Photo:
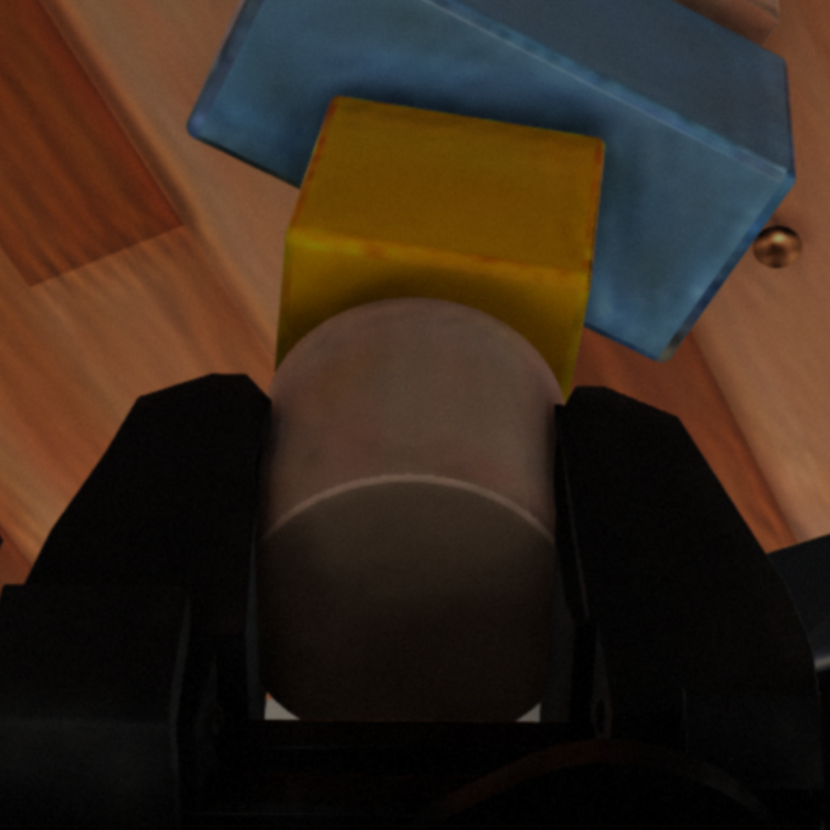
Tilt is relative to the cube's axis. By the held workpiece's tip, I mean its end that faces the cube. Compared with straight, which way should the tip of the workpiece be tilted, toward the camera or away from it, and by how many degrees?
Toward the camera, 5°
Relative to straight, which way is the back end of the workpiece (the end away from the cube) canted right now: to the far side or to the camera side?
Camera side
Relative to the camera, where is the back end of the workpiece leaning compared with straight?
Toward the camera
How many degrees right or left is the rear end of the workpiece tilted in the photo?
6° right.
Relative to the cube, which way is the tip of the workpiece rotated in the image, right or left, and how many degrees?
Left, 6 degrees
